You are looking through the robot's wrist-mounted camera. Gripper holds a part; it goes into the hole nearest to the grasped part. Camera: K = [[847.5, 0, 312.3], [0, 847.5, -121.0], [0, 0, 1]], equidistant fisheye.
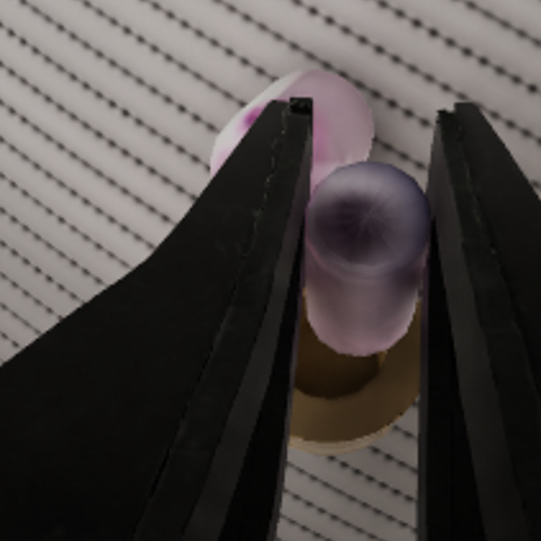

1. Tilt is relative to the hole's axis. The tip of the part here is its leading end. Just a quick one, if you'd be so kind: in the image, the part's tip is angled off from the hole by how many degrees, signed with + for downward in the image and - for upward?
+2°
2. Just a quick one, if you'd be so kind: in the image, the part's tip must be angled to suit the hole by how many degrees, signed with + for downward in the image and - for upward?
-2°
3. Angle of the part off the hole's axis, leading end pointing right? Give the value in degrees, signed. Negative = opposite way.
+1
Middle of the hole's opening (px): (329, 344)
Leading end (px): (360, 306)
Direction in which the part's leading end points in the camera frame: [0.02, 0.70, 0.71]
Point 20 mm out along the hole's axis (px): (330, 320)
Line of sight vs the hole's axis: 11 degrees
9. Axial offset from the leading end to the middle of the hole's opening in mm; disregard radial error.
Hard to tell from nearly end-on: probably 31 to 48 mm. A side view would settle it.
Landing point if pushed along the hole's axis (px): (352, 349)
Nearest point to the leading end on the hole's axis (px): (331, 299)
